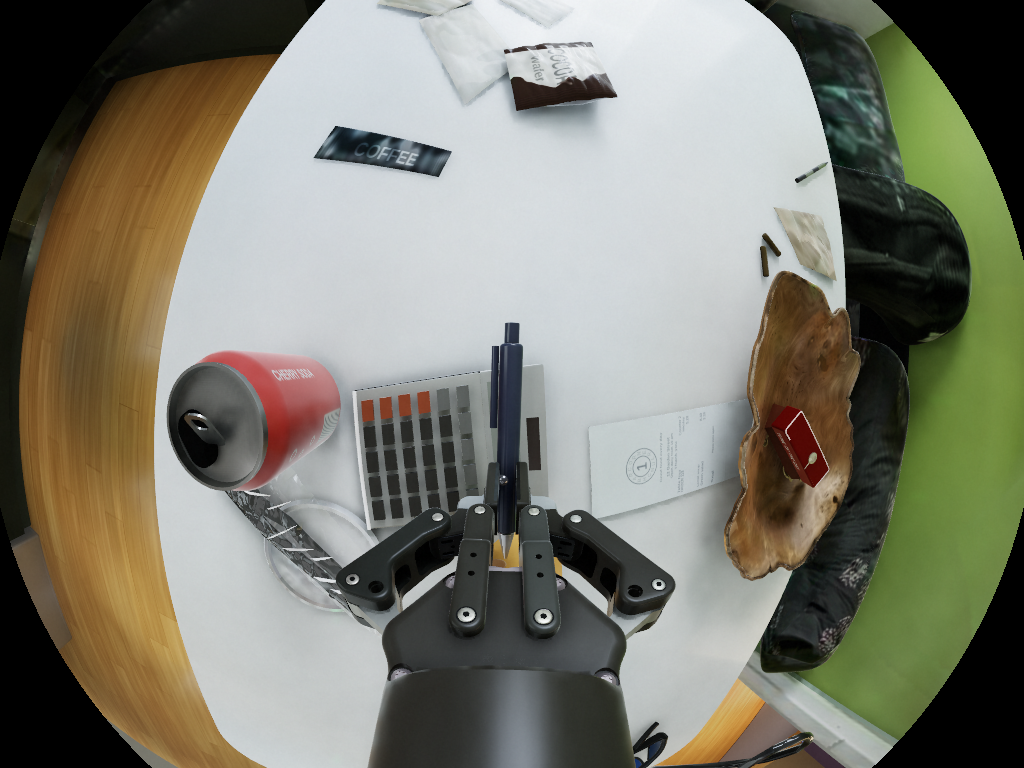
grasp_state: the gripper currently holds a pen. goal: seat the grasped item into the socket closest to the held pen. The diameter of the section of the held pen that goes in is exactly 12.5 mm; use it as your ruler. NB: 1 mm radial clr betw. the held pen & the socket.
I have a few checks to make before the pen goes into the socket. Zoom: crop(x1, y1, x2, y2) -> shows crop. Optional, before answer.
crop(450, 470, 560, 580)
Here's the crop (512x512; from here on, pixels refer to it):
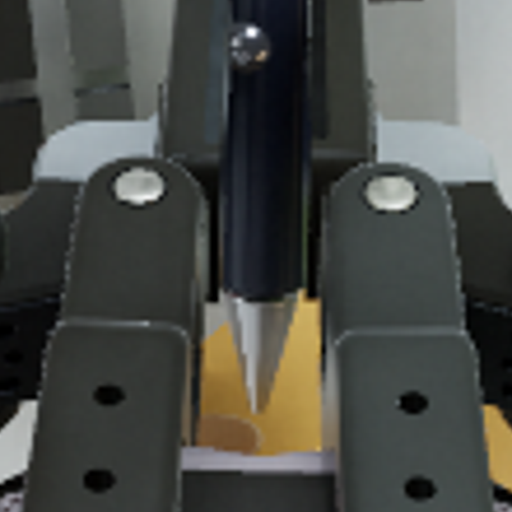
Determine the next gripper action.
Swing the pen's rear end 7° to the left, pivoting on its leading end. Shift the pen 7 mm to the left and 3 mm further from the camera. Then push it straight in.
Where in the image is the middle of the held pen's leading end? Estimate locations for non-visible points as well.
(257, 411)
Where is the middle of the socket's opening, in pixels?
(204, 443)
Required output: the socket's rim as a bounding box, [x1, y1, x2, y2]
[150, 415, 258, 471]
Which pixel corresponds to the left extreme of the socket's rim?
(149, 448)
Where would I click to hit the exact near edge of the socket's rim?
(206, 471)
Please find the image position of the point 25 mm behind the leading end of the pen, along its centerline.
(262, 243)
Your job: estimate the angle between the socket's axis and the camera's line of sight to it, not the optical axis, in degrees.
58
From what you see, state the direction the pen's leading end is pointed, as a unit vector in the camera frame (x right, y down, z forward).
[-0.03, 1.00, 0.06]
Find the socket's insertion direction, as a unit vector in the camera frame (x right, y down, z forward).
[0.09, 0.99, 0.06]
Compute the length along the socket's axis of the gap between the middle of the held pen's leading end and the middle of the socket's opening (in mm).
6
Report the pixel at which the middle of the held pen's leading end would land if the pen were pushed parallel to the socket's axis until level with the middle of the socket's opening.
(261, 448)
